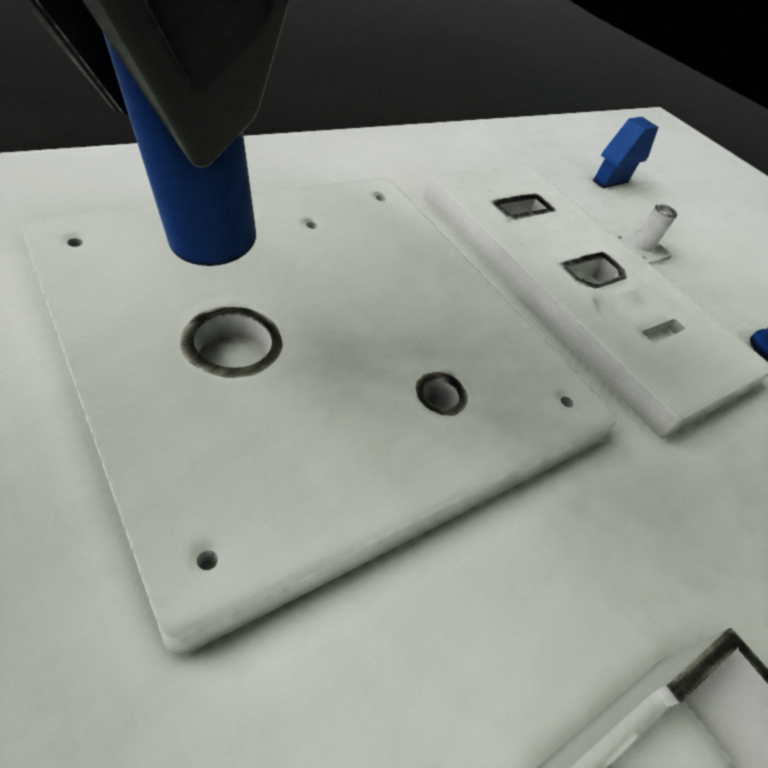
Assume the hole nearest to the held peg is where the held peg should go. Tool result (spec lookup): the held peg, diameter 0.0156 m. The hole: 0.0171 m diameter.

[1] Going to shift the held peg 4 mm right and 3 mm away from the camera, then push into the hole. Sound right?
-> Not yet. Tilt the held peg's top 8 degrees right and 6 degrees away from the camera, pivoting on its bottom. Then make that move, and guide it straight in.
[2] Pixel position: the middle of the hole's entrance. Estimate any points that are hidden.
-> (233,339)
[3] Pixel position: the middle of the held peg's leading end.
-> (213,237)
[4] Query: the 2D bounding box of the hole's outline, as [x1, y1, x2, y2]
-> [193, 313, 271, 367]
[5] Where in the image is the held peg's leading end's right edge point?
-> (256,235)
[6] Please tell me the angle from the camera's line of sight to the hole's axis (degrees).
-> 44
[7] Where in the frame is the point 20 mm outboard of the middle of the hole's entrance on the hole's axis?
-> (234,269)
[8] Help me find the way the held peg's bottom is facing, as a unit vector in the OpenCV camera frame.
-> [-0.09, 0.55, 0.83]
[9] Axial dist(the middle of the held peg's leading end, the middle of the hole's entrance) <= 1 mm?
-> no
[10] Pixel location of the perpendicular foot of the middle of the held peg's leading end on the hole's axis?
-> (234,229)
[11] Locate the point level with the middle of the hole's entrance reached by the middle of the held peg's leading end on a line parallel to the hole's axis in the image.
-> (215,348)
